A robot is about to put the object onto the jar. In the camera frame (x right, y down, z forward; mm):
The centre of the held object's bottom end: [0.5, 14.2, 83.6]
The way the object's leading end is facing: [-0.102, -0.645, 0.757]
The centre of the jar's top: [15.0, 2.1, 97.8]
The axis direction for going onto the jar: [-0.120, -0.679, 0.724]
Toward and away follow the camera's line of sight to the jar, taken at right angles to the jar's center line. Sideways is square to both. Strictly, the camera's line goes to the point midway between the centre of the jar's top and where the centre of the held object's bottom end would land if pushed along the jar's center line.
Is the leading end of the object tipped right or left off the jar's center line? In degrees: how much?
0°
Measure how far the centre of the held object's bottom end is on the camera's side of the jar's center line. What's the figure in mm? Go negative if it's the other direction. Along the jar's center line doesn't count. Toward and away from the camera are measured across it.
4
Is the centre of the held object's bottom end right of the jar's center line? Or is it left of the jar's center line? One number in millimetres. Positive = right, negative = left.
-16
